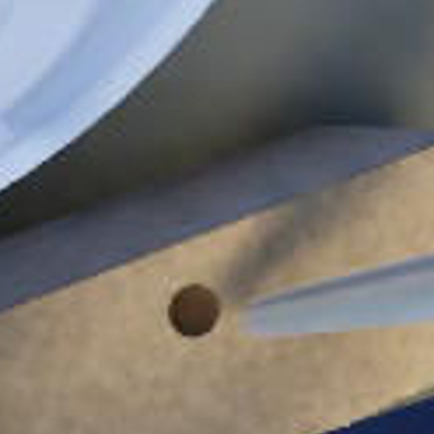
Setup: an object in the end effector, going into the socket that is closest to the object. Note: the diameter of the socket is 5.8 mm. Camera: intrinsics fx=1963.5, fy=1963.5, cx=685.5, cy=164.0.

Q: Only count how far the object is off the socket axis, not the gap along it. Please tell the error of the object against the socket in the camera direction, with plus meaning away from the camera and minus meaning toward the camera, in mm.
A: -2.5 mm
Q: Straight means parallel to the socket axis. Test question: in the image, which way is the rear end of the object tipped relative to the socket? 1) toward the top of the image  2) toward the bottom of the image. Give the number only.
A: 1
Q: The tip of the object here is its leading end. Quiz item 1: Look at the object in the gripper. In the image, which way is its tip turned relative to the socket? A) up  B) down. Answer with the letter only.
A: B
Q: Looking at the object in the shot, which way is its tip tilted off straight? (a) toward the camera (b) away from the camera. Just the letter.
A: b
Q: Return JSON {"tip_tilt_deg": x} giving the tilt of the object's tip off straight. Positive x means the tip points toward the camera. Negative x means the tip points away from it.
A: {"tip_tilt_deg": -4}
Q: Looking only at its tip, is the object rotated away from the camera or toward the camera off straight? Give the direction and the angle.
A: Away from the camera, 4°
